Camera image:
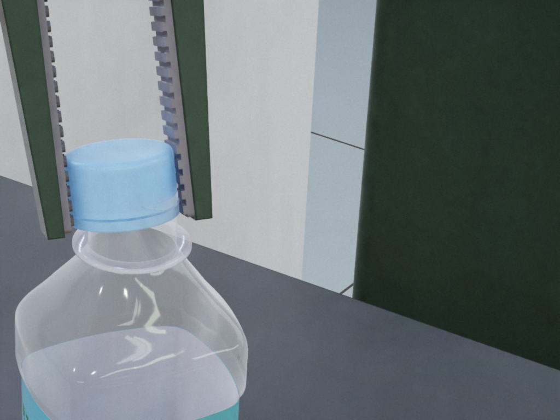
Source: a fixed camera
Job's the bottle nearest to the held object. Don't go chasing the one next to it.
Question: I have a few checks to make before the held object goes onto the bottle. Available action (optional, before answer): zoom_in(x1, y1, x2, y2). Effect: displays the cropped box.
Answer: zoom_in(0, 130, 240, 370)
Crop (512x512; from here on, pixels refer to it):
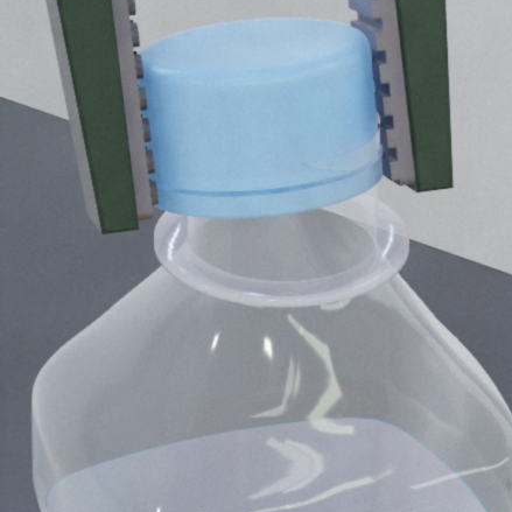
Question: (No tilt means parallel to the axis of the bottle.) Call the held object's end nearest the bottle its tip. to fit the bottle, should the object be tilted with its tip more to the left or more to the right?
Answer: left
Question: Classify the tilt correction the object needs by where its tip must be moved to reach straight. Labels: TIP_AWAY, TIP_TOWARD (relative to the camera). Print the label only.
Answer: TIP_AWAY
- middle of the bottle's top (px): x=282, y=234
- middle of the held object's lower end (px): x=264, y=184
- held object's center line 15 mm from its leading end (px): x=253, y=73
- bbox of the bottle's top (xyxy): [153, 175, 410, 297]
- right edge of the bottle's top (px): x=410, y=237
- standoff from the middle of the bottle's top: 7.3 mm
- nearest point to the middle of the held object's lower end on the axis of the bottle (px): x=282, y=186
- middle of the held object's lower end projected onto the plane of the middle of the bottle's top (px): x=263, y=232
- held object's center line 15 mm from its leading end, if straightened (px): x=266, y=81
